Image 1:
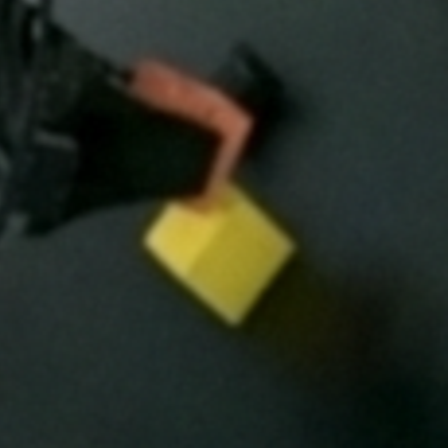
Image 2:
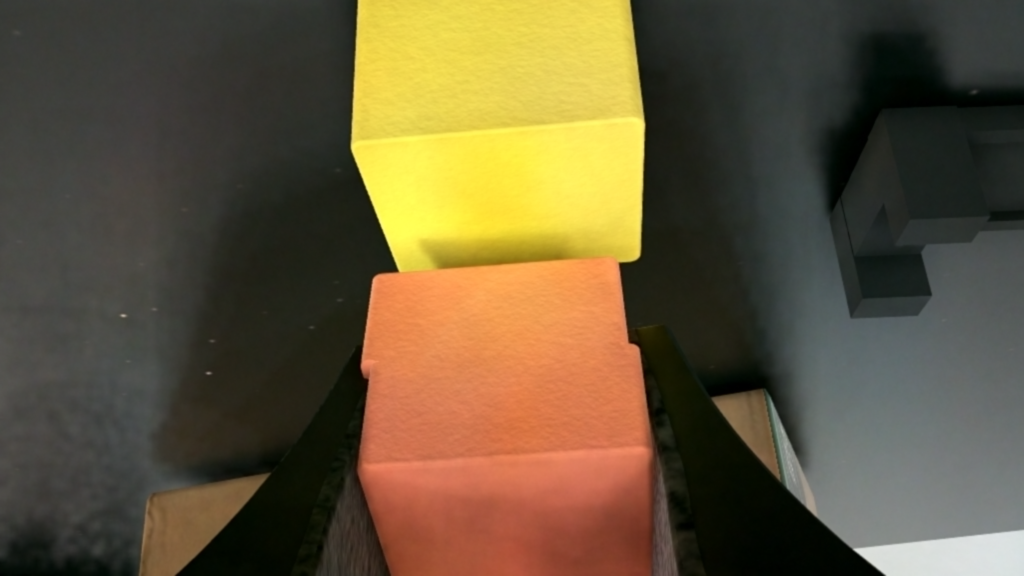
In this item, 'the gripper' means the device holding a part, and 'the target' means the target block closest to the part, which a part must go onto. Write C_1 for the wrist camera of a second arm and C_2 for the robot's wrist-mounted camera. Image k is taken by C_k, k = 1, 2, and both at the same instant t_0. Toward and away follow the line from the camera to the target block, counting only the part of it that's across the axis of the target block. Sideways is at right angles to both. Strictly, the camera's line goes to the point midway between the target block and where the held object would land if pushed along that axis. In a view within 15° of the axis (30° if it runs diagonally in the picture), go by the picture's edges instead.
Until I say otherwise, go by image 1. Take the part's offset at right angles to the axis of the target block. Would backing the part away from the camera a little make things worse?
No
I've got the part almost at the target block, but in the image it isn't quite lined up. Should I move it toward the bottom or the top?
bottom
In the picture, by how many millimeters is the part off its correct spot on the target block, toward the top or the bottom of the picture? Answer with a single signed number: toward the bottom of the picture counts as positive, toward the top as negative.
-20.0 mm
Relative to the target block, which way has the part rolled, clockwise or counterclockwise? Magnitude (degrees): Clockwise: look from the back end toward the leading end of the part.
0°
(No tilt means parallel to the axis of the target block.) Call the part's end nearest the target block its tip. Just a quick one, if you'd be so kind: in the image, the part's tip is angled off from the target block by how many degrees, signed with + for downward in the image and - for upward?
-19°
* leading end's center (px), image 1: (212, 153)
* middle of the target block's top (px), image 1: (192, 217)
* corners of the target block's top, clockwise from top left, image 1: (204, 160), (244, 194), (180, 278), (143, 240)
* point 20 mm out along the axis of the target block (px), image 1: (157, 184)
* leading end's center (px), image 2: (506, 352)
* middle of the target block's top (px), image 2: (509, 209)
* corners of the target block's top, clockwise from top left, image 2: (346, 143), (646, 117), (641, 262), (400, 281)
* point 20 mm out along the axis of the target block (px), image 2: (514, 345)
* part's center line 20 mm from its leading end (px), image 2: (507, 463)
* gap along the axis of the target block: 11.7 mm
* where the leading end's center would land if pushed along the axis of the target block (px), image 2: (504, 281)
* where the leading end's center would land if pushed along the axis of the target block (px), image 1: (232, 173)
